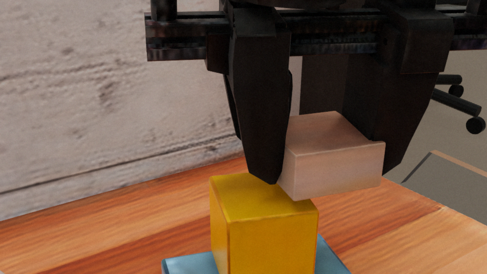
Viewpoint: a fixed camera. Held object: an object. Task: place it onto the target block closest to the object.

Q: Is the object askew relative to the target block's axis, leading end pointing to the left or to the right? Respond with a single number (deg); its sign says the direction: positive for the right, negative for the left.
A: 0
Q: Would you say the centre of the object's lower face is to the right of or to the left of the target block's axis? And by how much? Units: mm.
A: Right, 16.6 mm
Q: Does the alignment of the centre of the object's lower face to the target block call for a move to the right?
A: No
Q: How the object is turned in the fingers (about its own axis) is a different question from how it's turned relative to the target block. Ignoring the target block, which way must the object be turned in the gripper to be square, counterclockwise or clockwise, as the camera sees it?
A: It must be turned clockwise in the gripper.
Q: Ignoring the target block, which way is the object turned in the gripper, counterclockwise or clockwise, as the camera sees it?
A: It's turned counterclockwise in the gripper.
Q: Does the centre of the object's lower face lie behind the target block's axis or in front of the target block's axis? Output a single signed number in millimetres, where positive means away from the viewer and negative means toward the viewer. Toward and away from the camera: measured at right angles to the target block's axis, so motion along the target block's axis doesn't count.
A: 6.2
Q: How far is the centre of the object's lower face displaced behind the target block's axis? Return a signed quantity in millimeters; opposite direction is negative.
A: 6.2
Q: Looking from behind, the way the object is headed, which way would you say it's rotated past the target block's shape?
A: Counterclockwise.
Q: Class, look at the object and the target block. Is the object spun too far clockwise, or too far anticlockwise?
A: anticlockwise
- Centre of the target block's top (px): (261, 192)
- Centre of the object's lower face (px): (315, 173)
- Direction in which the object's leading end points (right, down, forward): [-0.01, 0.93, 0.38]
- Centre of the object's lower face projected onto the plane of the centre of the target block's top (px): (314, 185)
